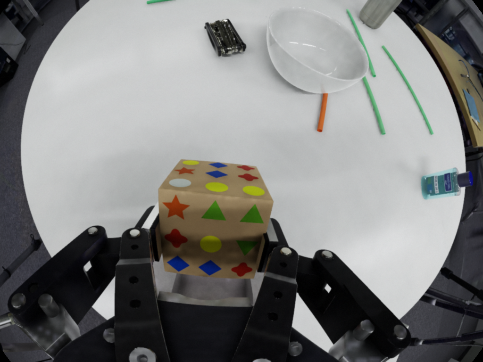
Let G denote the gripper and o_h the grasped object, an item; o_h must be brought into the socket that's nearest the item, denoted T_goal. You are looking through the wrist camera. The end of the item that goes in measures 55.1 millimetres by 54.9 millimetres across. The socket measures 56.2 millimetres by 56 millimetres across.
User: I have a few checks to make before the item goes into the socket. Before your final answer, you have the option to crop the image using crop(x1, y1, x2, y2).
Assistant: crop(130, 142, 350, 362)
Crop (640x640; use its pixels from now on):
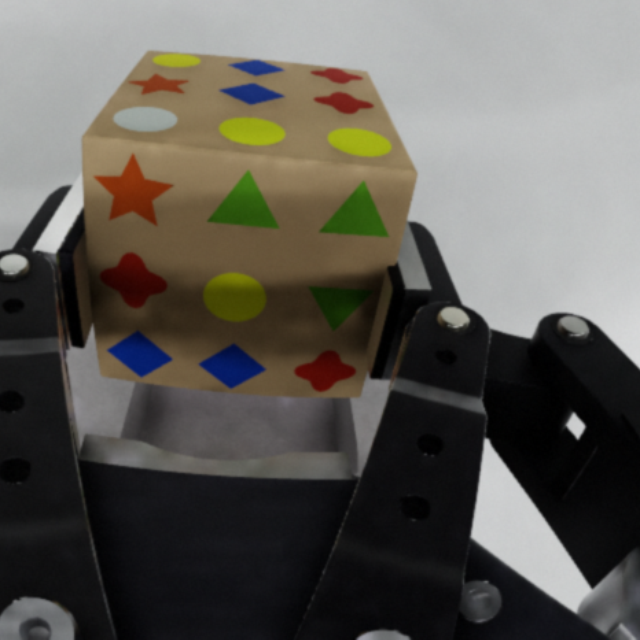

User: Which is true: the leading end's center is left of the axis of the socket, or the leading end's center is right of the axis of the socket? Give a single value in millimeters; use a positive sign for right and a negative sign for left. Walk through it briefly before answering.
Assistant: Leading end at (238, 312), socket at (242, 390)
Gap along the axis ≈ 25.7 mm
Pushed straight in, it lands at (233, 390)
Its miss has a component of 8.8 px left
Scale that way ≈ 3.87 px/mm
Offset = 8.8 / 3.87 = 2.3 mm
Answer: -2.3

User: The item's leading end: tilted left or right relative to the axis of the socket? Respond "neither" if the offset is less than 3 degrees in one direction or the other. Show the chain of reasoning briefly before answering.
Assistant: Leading end at (238, 312)
50 mm back along its center line: (249, 116)
If it were straight, that would be at (252, 109)
The difference has a component of 2.9 px left
At about 5.0 px/mm, that's 2.9 / 5.0 = 0.6 mm
Its back end leans asin(0.6 / 50) = 1° that way, so its leading end points right
Answer: neither

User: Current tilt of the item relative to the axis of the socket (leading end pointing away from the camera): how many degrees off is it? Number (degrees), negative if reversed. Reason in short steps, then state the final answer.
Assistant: If it were straight, the item would be seen about 54° from end-on
It's seen about 49° from end-on
Its back end leans 54 - 49 = 5° towards the camera, so its leading end points away from the camera
Answer: 5
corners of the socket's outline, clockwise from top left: (154, 318), (339, 333), (362, 475), (114, 457)
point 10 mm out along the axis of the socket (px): (244, 362)
